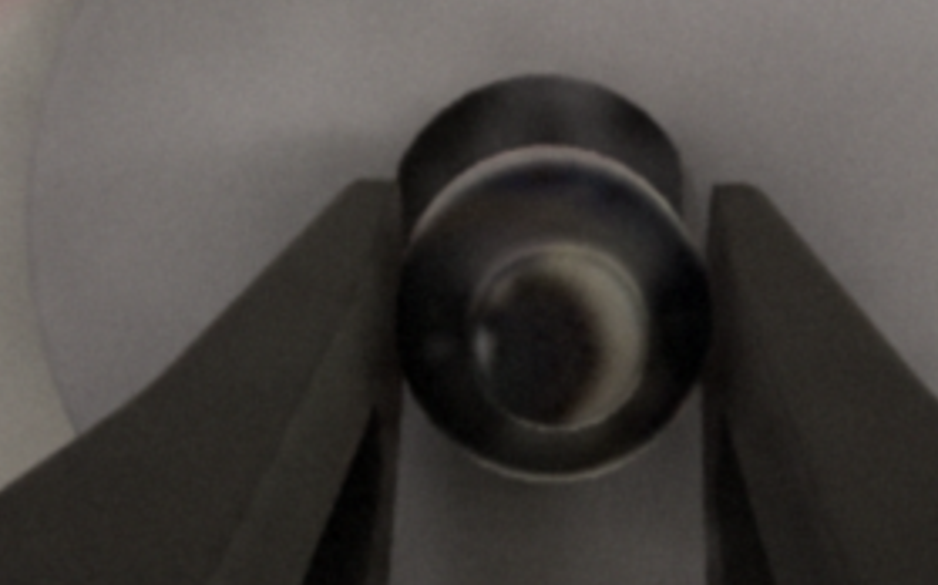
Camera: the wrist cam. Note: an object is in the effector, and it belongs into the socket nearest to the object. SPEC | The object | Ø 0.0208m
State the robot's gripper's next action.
Tilt the object's tail end 10.2 degrees toward the bottom of the picture, pivoting on its leading end. Shift the object 3.7 mm toward the top of the picture. Then push it straight in.
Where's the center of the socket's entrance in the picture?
(542, 231)
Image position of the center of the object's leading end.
(549, 295)
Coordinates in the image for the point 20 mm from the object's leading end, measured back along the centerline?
(554, 321)
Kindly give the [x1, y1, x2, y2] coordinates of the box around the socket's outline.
[383, 75, 698, 385]
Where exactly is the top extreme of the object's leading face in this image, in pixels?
(548, 146)
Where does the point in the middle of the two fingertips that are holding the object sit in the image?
(554, 254)
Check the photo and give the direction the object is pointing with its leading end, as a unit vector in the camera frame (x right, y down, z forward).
[-0.06, 0.07, 1.00]
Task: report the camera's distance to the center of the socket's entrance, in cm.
12.8 cm
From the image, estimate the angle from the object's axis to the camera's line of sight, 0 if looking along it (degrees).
4.3
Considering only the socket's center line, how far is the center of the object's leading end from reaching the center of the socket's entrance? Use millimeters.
Unclear from nearly end-on: about 0 to 7 mm. A side view would settle it.
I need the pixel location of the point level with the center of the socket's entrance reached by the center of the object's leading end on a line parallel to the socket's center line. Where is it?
(548, 281)
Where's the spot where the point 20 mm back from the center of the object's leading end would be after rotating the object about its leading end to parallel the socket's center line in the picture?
(555, 381)
